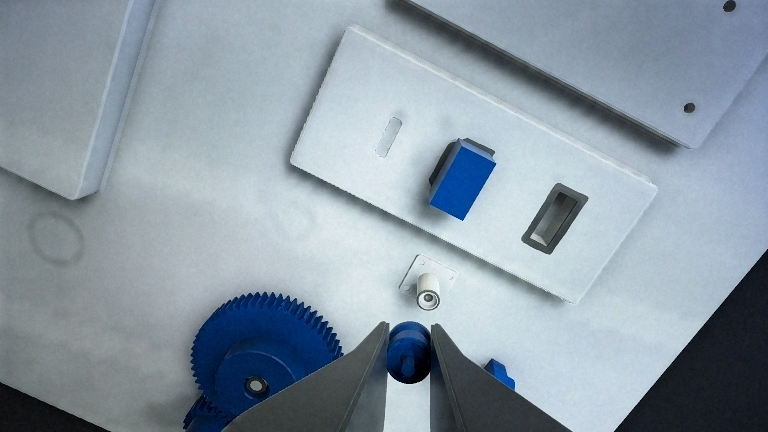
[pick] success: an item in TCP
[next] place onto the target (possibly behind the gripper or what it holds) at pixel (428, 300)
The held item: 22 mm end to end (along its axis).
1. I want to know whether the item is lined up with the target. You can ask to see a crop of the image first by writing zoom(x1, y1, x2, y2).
zoom(350, 242, 540, 432)
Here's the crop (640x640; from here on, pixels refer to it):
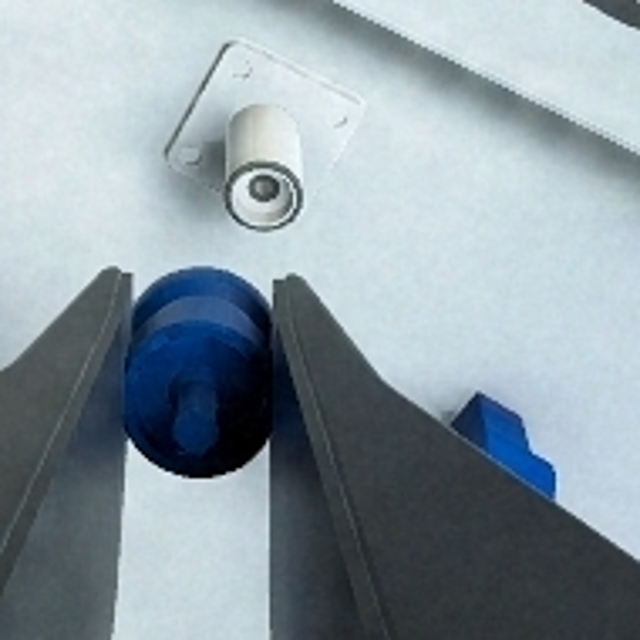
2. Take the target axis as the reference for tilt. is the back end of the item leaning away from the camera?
no
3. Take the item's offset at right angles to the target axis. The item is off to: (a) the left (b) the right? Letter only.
a
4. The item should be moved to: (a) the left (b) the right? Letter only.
b
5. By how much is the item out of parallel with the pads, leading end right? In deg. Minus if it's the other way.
0
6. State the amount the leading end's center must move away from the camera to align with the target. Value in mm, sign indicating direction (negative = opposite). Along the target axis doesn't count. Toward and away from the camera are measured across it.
-3
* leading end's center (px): [202, 343]
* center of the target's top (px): [263, 198]
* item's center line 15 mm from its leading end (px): [197, 401]
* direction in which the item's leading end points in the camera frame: [0.08, -0.06, 0.99]
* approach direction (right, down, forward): [0.08, -0.30, 0.95]
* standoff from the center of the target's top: 24 mm
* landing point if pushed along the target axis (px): [209, 218]
